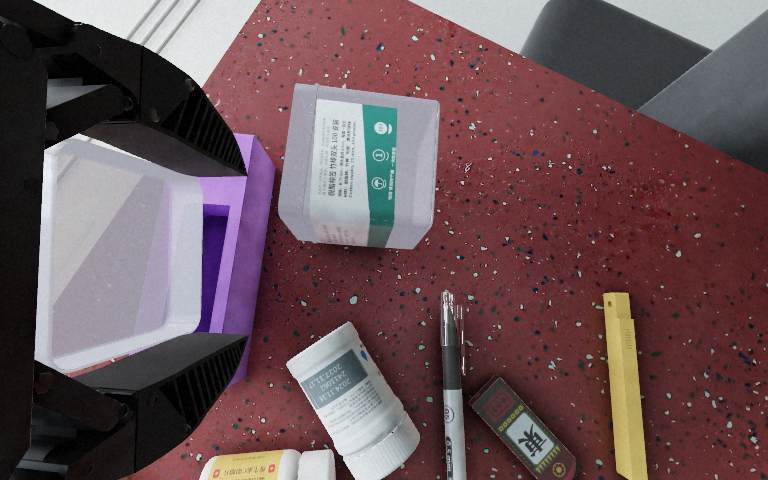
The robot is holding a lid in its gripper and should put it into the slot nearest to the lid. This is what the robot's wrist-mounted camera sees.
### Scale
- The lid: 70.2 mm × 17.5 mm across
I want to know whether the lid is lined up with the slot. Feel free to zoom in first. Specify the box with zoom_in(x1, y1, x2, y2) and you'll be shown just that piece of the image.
zoom_in(0, 80, 400, 480)
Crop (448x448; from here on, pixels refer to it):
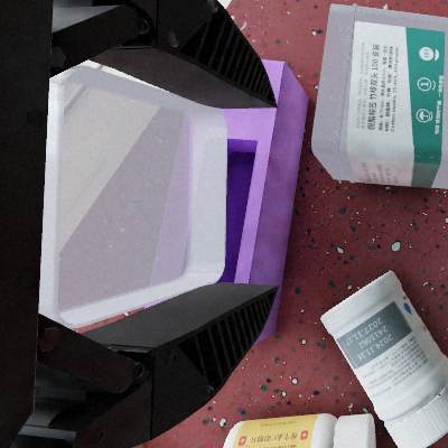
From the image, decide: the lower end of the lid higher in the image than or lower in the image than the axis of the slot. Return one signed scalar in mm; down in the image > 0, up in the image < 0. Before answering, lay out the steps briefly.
Leading end at [207, 195], slot at [217, 221]
Gap along the axis ≈ 11.9 mm
Pushed straight in, it lands at [219, 199]
Its miss has a component of 21.8 px up in the image
Scale that way ≈ 2.32 px/mm
Offset = 21.8 / 2.32 = 9.4 mm
=> -9.4
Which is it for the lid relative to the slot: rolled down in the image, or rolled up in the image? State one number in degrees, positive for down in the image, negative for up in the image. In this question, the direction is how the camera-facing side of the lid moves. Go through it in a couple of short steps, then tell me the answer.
Across its leading end, its midline runs from [205, 271] to [209, 119]
Matched to the slot, that would run from [200, 271] to [214, 120]
So it's rolled about 4° up in the image
=> -4
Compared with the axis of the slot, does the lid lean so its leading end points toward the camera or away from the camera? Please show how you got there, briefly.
Leading end at [207, 195]
50 mm back along its center line: [104, 195]
If it were straight, that would be at [131, 169]
The difference has a component of 17.8 px away from the camera
At about 3.23 px/mm, that's 17.8 / 3.23 = 5.5 mm
Its back end leans asin(5.5 / 50) = 6° that way, so its leading end points toward the camera
=> Toward
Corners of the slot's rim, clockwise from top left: [206, 136], [257, 140], [229, 313], [174, 308]
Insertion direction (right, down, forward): [-0.03, 0.19, 0.98]
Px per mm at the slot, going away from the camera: 2.3
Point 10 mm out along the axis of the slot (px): [207, 218]
